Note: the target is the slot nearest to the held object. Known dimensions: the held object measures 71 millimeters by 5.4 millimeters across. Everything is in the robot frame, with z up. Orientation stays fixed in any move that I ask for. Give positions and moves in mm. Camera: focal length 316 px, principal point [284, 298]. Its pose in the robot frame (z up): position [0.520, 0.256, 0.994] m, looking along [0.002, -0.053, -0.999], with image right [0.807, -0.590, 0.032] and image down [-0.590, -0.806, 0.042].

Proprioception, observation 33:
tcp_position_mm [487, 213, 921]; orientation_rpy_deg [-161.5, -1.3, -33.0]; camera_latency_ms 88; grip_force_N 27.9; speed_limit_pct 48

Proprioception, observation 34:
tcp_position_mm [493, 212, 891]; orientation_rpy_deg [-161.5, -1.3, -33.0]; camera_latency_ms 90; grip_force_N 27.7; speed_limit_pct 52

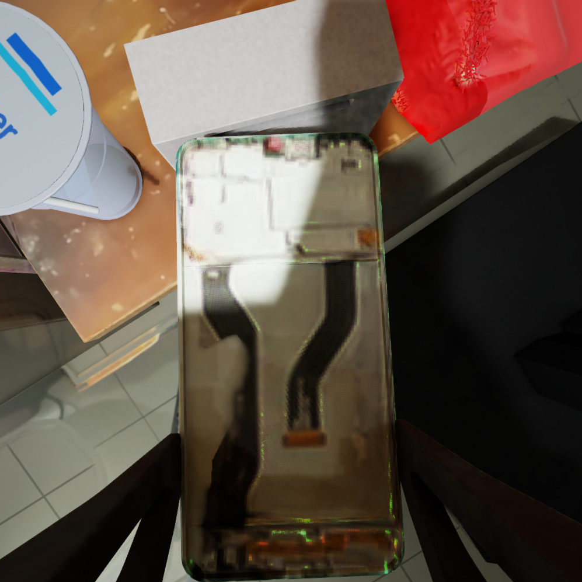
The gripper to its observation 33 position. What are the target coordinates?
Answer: [487, 213, 921]
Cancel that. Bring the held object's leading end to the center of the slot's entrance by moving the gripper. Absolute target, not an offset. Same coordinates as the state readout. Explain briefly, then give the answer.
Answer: Now at [493, 212, 891]
Move by [8, 14, -22]
x: 493 + 8 = 501
y: 212 + 14 = 226
z: 891 - 22 = 869
Answer: [501, 226, 869]
